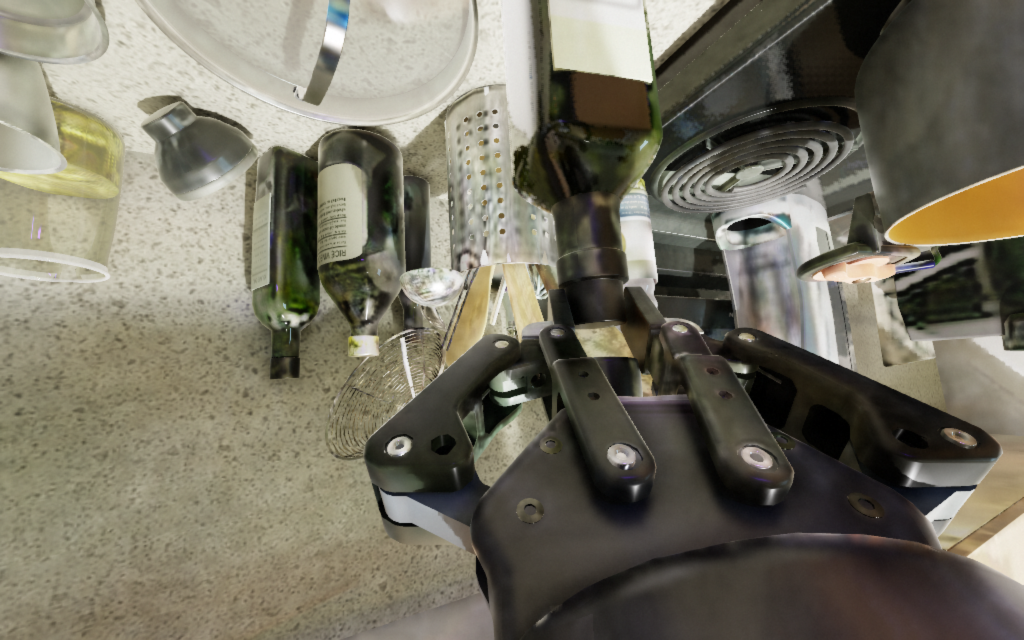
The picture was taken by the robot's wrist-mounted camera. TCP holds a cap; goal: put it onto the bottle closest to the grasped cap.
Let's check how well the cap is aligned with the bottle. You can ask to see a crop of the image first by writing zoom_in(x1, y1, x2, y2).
zoom_in(540, 280, 650, 390)
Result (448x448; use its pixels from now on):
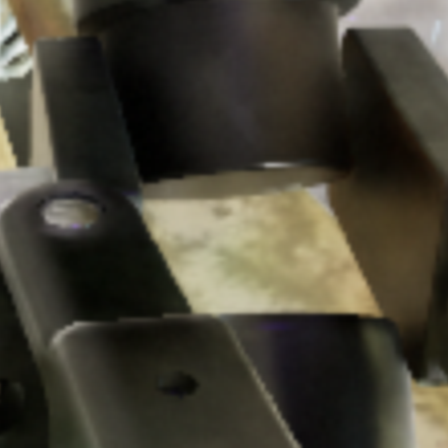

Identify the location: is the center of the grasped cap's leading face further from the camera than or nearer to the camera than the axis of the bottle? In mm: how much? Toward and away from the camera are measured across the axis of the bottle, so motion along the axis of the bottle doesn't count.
Can't tell exactly from this view: probably between 8.0 mm nearer and 7.0 mm further. A closer look or another angle would help.

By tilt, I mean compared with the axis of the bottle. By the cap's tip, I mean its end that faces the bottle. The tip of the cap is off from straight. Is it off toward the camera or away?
away

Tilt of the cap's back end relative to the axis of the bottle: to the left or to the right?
Left

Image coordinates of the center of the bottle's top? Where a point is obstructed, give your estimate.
[232, 186]

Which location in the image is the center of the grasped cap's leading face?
[246, 330]

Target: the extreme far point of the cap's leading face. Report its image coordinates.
[248, 346]

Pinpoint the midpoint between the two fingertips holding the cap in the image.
[213, 109]

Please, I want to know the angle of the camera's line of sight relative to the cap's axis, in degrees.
83

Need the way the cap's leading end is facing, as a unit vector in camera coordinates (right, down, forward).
[-0.01, -0.97, 0.23]

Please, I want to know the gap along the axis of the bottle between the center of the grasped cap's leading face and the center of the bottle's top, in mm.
15.2

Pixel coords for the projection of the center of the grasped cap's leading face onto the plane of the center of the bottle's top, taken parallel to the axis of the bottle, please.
[231, 179]

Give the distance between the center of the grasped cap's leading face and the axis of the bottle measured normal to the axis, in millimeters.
5.7
